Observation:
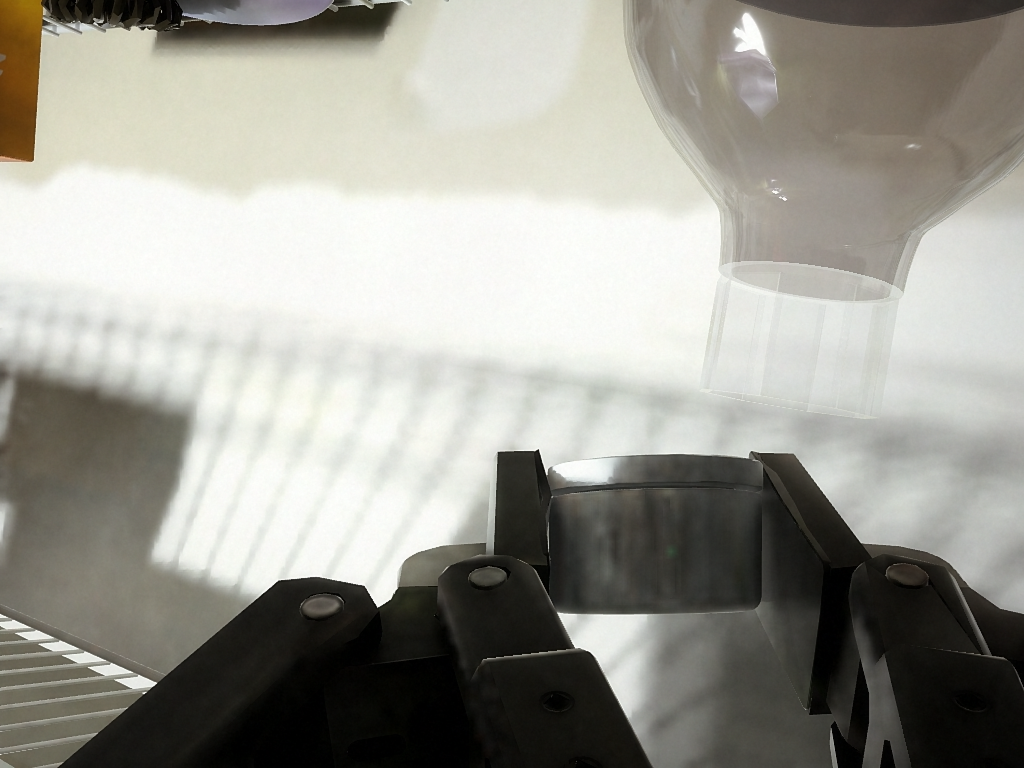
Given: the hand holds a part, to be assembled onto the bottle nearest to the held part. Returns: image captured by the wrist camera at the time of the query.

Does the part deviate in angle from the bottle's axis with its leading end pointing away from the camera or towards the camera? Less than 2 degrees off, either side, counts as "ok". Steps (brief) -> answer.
If it were straight, the part would be seen about 91° from end-on
It's seen about 84° from end-on
Its tail end leans 91 - 84 = 7° towards the camera, so its leading end points away from the camera
=> Away

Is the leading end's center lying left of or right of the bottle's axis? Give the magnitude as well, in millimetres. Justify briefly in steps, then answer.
Leading end at (653,466), bottle at (785,405)
Gap along the axis ≈ 12.3 mm
Pushed straight on, it lands at (668,383)
Its miss has a component of 118.9 px left
Scale that way ≈ 6.99 px/mm
Offset = 118.9 / 6.99 = 17.0 mm
=> Left, 17.0 mm

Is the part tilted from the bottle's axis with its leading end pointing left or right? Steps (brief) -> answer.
Leading end at (653,466)
20 mm back along its center line: (658,607)
If it were straight, that would be at (628,602)
The difference has a component of 31.0 px right
At about 7.06 px/mm, that's 31.0 / 7.06 = 4.4 mm
Its tail end leans asin(4.4 / 20) = 13° that way, so its leading end points left
=> Left

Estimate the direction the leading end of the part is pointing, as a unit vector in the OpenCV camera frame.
[-0.01, -0.98, 0.19]

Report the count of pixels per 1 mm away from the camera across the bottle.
0.5

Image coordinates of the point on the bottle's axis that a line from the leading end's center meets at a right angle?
(770,488)
